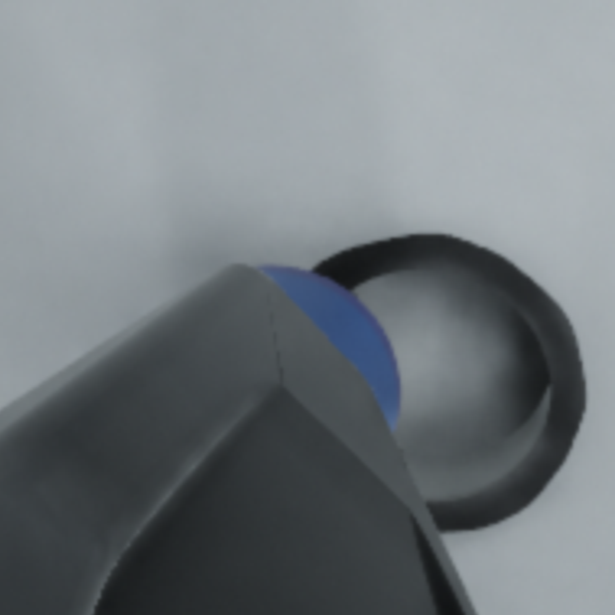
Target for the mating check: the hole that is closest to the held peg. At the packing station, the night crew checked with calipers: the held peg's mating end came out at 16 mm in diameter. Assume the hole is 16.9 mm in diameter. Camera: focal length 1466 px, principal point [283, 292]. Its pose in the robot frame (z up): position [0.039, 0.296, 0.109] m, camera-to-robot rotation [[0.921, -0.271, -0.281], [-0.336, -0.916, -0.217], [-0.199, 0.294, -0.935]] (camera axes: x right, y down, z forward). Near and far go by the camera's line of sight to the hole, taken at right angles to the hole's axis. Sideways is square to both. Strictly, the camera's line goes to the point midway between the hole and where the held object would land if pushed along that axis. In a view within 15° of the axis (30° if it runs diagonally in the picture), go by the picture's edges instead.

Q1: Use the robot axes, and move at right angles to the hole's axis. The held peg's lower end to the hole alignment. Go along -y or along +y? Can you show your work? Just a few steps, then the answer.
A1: Move right ≈ 9.0 mm, along [0.75, -0.66, 0.00]
Move farther from the camera ≈ -0.6 mm, along [-0.66, -0.75, 0.00]
y: 9.0 × -0.66 + -0.6 × -0.75 = -5.5 mm
So: -y
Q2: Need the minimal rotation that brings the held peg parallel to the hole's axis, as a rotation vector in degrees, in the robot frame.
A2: [4, 0, 0]
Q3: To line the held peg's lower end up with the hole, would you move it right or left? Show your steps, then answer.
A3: Leading end at [279, 384], hole at [424, 388]
Gap along the axis ≈ 7.8 mm
Pushed straight in, it lands at [301, 344]
Its miss has a component of 129.8 px left
Scale that way ≈ 14.5 px/mm
Offset = 129.8 / 14.5 = 9.0 mm
So: Right
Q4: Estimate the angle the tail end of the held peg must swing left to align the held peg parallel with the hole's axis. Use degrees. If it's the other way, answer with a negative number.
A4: -2
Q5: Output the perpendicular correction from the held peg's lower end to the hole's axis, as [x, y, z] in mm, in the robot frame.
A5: [7.2, -5.4, 0.0]
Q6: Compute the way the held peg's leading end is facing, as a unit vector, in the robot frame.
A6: [0.00, -0.07, -1.00]
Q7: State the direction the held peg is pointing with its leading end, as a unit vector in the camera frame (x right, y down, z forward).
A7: [0.22, -0.23, 0.95]
